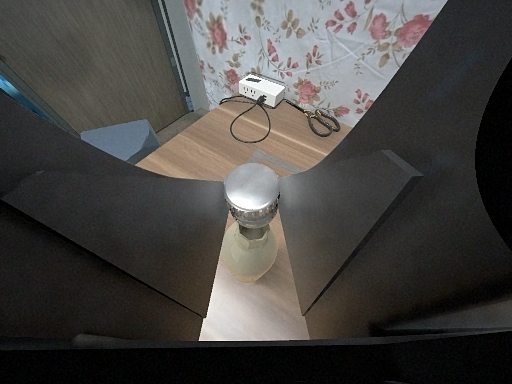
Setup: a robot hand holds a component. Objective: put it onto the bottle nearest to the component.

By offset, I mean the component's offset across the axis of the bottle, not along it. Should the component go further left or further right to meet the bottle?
right
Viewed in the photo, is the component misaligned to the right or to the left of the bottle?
Left
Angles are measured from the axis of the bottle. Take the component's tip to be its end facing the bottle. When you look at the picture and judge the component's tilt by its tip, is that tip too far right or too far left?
The tip is too far right.
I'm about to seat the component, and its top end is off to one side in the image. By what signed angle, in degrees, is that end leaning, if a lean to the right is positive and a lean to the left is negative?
-6.4°
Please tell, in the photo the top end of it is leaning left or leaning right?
left
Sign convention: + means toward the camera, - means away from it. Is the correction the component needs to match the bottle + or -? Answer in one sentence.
The correction is +.
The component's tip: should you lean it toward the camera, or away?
toward
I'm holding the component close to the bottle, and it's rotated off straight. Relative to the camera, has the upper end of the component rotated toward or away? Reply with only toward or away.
toward
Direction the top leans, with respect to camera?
Toward the camera.
